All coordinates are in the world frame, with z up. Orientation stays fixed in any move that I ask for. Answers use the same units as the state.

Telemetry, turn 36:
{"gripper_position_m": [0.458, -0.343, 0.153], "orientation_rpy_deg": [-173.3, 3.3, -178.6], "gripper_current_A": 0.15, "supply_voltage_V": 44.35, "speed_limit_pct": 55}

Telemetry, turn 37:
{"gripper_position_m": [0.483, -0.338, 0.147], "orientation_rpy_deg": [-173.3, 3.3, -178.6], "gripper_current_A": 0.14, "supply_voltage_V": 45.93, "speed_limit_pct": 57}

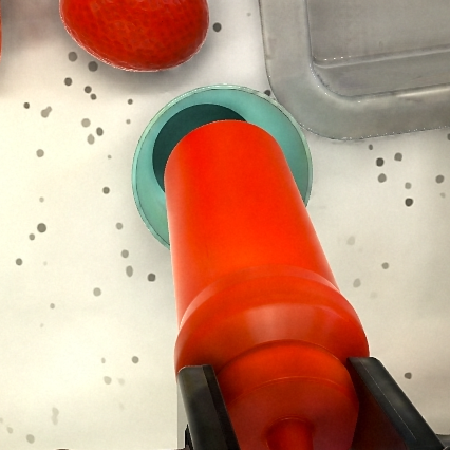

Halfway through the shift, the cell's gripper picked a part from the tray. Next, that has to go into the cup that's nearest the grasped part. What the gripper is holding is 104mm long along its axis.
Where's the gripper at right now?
[0.483, -0.338, 0.147]
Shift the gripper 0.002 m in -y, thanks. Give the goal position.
[0.483, -0.340, 0.147]
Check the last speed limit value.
57%
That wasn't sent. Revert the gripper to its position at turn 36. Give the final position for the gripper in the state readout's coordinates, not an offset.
[0.458, -0.343, 0.153]
